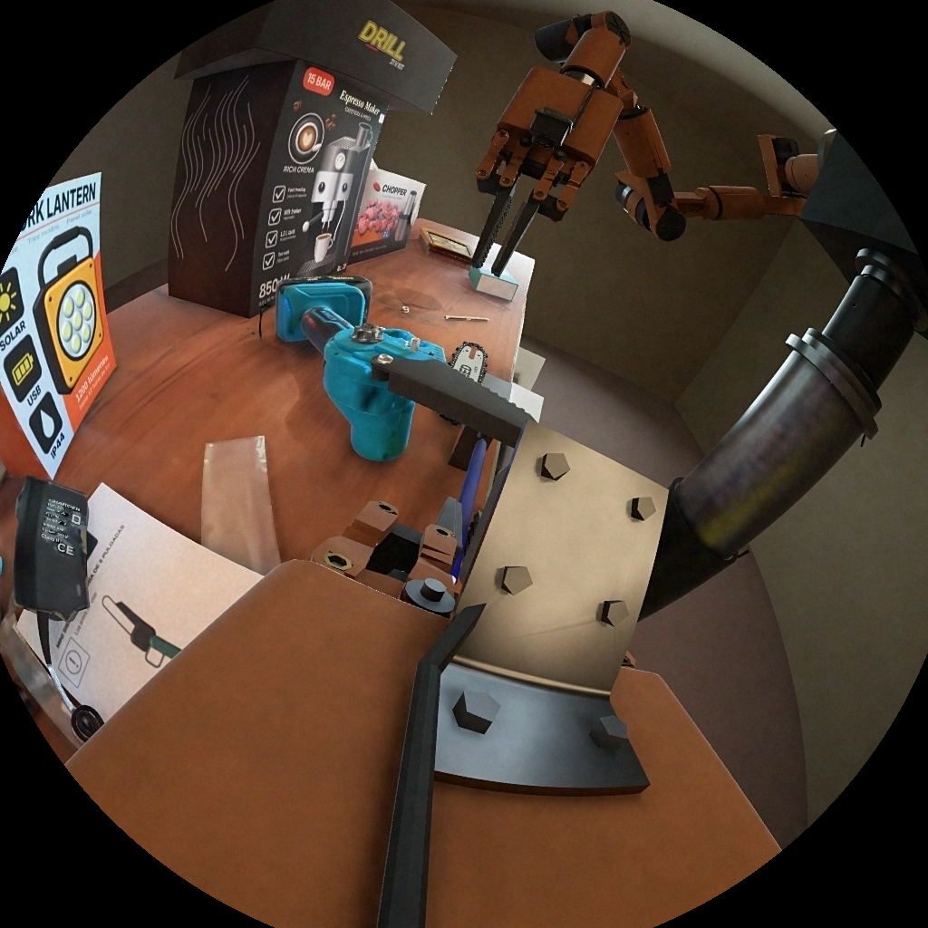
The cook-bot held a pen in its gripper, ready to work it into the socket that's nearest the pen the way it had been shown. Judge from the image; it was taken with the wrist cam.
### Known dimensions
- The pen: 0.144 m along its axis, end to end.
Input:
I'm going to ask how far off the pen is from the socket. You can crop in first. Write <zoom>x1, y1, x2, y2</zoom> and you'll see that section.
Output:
<zoom>430, 400, 530, 500</zoom>
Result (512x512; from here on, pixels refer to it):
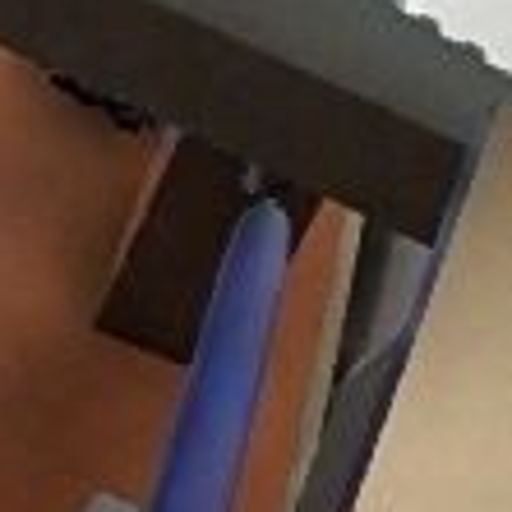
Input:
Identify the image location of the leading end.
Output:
(269, 201)
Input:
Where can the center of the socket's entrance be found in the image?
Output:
(266, 169)
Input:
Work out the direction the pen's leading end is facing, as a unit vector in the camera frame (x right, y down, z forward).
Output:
[0.13, -0.50, 0.86]
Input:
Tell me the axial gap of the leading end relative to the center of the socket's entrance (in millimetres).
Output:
7.6
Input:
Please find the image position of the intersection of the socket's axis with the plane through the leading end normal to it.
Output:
(258, 199)
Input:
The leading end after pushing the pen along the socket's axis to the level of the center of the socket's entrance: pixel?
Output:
(277, 172)
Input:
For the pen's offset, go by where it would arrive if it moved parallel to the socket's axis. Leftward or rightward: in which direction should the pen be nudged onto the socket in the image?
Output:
Leftward
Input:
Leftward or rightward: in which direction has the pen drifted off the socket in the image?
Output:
Rightward
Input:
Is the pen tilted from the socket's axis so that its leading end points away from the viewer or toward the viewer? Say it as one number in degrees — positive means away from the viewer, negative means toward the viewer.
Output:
12
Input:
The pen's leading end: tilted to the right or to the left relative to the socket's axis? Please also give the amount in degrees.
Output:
1° left
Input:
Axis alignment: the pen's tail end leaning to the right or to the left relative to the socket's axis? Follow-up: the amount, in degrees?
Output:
1° right
